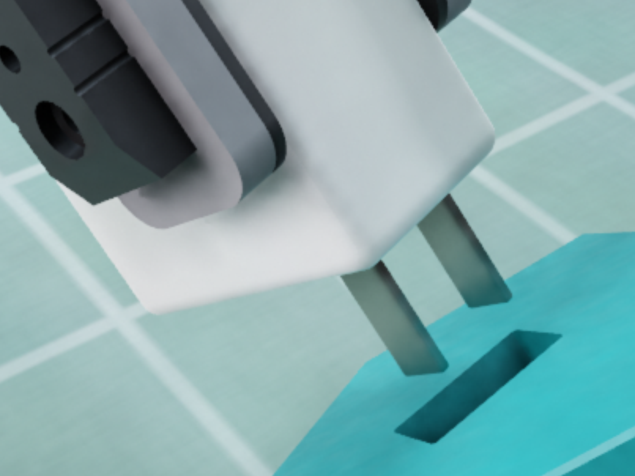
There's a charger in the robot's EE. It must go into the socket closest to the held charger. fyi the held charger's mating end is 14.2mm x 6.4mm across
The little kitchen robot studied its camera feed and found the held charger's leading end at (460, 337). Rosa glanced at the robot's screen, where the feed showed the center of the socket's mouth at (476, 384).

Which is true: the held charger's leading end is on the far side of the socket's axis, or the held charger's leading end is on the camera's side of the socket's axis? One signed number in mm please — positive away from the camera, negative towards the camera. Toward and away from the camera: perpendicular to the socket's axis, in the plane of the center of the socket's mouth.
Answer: +1
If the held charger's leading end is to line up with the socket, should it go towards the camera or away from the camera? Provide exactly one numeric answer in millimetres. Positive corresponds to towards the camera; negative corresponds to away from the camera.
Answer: +1
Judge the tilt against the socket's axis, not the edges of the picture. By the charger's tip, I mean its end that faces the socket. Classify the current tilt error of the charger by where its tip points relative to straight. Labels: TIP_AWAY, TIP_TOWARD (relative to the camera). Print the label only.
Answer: TIP_AWAY
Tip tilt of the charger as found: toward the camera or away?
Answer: As found, the tip is tilted 3° away from the camera.
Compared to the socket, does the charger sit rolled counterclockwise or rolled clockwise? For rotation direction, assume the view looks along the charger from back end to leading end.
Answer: counterclockwise
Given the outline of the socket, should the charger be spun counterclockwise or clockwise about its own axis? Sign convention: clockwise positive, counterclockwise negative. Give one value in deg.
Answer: +19
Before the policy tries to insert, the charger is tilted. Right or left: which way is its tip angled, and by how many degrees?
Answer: Left, 2 degrees
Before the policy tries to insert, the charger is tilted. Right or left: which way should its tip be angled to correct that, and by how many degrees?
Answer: Right, 2 degrees
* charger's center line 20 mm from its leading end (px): (365, 187)
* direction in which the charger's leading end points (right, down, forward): [0.55, 0.81, 0.21]
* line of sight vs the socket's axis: 70°
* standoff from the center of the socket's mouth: 5 mm
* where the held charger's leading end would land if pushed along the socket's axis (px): (486, 373)
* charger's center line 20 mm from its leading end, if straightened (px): (358, 189)
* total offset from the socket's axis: 2 mm
